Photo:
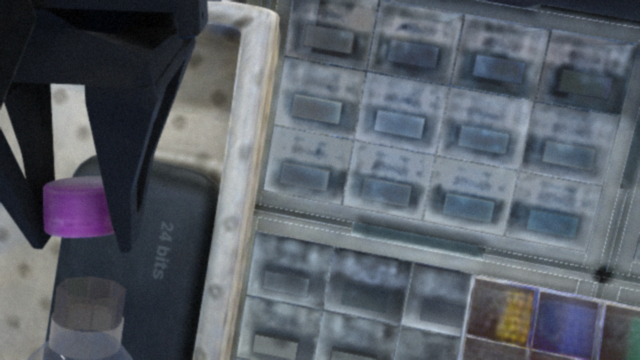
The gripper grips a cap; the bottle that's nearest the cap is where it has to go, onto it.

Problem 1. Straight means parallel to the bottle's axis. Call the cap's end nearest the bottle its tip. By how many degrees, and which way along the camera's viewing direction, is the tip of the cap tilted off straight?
3° toward the camera
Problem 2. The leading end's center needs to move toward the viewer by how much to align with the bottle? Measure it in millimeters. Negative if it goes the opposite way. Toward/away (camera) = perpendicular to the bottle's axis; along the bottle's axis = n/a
4.2
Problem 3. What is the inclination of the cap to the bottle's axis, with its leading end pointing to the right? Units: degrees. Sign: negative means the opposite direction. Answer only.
9
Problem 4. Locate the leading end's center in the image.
(87, 227)
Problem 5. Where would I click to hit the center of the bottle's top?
(91, 288)
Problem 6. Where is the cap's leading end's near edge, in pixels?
(85, 238)
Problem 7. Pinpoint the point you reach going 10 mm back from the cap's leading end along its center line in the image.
(86, 201)
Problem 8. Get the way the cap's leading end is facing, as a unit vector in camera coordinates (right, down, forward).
[0.00, 0.98, 0.19]
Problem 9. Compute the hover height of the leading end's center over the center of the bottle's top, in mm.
21.8
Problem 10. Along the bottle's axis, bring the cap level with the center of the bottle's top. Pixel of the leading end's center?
(81, 283)
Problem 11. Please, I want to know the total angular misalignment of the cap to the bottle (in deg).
10
